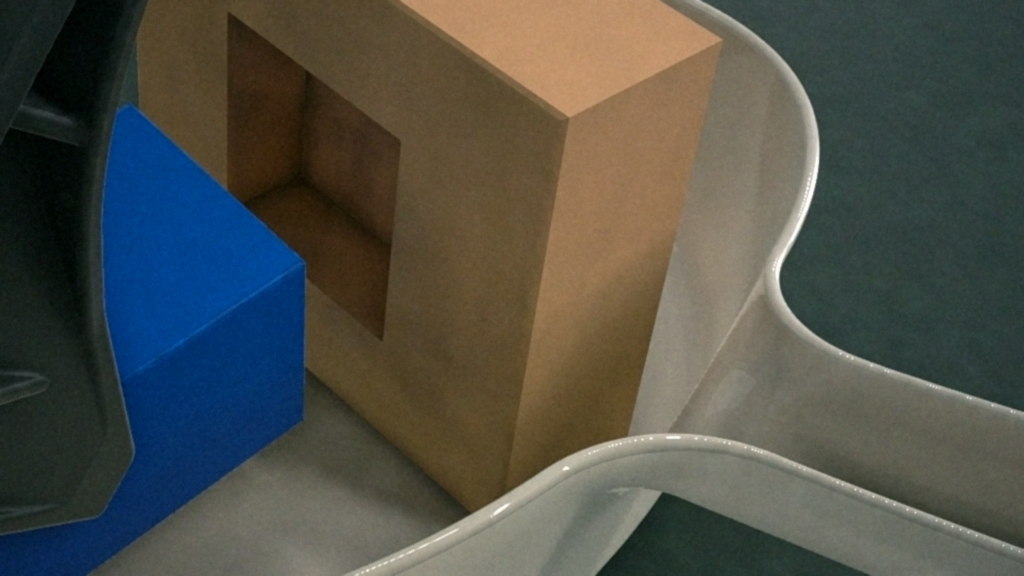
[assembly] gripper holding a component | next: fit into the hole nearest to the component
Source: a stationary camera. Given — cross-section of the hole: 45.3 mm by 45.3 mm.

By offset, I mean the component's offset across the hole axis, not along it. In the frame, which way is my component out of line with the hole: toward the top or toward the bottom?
bottom
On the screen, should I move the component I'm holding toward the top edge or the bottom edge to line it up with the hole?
top
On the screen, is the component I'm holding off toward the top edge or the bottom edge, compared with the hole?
bottom
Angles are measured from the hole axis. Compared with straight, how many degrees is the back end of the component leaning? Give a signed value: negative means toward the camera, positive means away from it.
+5°
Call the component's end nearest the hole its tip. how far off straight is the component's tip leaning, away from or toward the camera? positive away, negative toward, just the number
-5°
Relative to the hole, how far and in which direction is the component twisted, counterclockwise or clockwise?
It's twisted 6° clockwise.
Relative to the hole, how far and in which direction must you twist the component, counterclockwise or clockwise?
Twist it 6° counterclockwise.
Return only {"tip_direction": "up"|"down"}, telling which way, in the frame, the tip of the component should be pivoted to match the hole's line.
{"tip_direction": "down"}
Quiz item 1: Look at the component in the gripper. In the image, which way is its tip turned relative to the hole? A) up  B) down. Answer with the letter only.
A
